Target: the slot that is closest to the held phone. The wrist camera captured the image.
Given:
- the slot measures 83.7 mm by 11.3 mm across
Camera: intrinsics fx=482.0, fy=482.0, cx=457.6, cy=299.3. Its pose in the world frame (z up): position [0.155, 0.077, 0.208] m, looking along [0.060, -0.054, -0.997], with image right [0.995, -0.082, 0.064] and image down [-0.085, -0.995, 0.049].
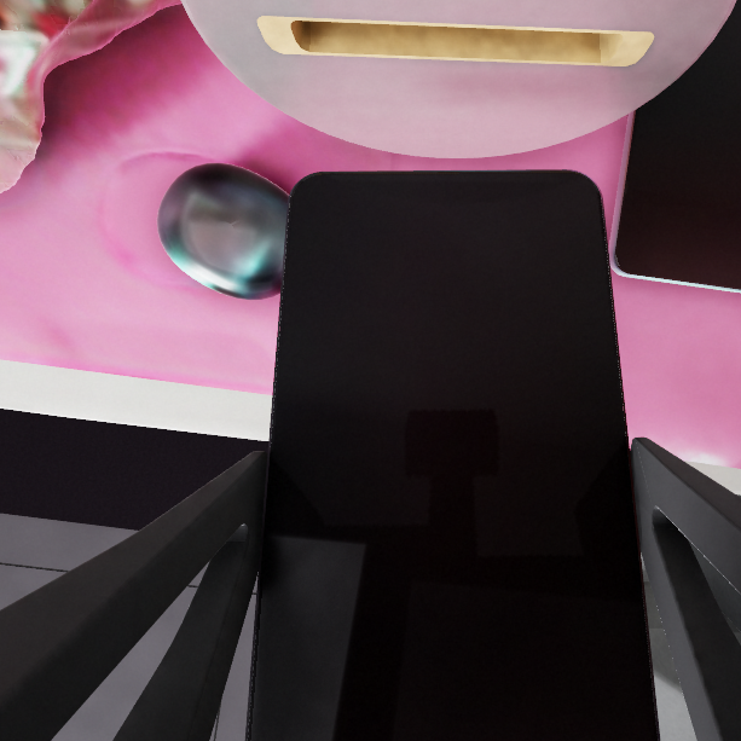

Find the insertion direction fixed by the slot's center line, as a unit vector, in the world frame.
[0.09, 0.97, -0.22]
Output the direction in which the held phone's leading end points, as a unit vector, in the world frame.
[0.08, 0.95, -0.31]
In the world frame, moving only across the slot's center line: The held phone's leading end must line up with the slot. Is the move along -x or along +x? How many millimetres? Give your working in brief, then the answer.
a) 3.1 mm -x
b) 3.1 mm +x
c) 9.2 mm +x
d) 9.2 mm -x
Move right ≈ 3.5 mm, along [1.00, -0.08, 0.06]
Move to the far side ≈ -9.6 mm, along [0.04, -0.22, -0.97]
x: 3.5 × 1.0 + -9.6 × 0.04 = 3.1 mm
Answer: b
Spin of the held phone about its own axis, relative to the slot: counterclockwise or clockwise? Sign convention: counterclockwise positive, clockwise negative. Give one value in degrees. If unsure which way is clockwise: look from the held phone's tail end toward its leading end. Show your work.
Across its leading end, its midline runs from [309, 175] to [582, 174]
Matched to the slot, that would run from [308, 172] to [580, 177]
So it's rolled about 3° counterclockwise
Answer: +3
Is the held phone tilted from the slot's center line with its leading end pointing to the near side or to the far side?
far side
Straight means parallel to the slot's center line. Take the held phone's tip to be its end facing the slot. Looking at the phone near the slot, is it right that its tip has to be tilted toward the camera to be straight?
Yes
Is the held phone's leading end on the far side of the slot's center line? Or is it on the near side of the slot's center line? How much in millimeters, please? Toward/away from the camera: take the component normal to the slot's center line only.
far side, 9.6 mm
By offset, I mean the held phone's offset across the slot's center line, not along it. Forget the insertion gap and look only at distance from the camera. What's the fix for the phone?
Move it toward the camera.
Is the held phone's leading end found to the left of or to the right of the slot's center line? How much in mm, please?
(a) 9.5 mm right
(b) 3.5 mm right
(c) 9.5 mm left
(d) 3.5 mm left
d
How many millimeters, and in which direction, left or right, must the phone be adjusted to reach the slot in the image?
3.5 mm, right
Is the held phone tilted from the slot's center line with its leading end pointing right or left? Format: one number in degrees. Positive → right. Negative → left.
0
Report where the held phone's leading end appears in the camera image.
[447, 174]
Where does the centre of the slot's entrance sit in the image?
[459, 43]
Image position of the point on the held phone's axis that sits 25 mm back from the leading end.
[448, 263]
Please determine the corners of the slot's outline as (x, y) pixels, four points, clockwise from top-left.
[287, 20], [627, 34], [610, 63], [299, 51]
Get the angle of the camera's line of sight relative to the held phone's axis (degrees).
60°
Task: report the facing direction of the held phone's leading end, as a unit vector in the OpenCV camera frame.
[-0.02, -0.97, 0.26]
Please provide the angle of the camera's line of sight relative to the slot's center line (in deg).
52°
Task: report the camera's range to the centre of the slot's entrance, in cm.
14.1 cm
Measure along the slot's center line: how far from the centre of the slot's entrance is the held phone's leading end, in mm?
31.7 mm
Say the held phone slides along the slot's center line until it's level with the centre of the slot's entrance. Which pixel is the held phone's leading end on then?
[446, 67]
